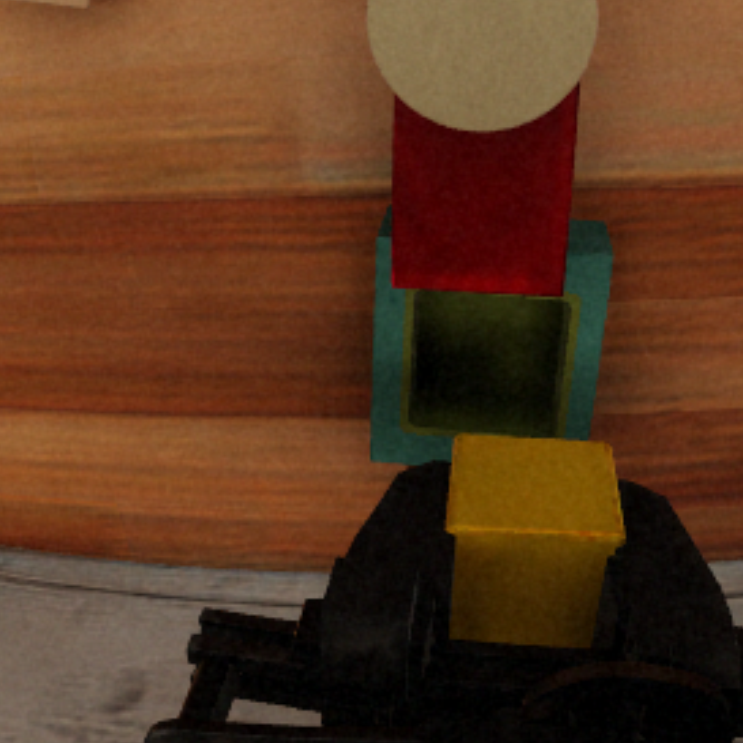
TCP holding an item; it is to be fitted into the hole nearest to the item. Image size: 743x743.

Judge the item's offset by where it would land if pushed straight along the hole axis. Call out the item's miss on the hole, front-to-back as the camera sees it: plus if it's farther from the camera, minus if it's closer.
+10.6 mm

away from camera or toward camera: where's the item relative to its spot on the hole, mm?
away from camera, 10.6 mm

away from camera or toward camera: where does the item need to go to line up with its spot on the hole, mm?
toward camera, 10.6 mm

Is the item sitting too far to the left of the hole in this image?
No
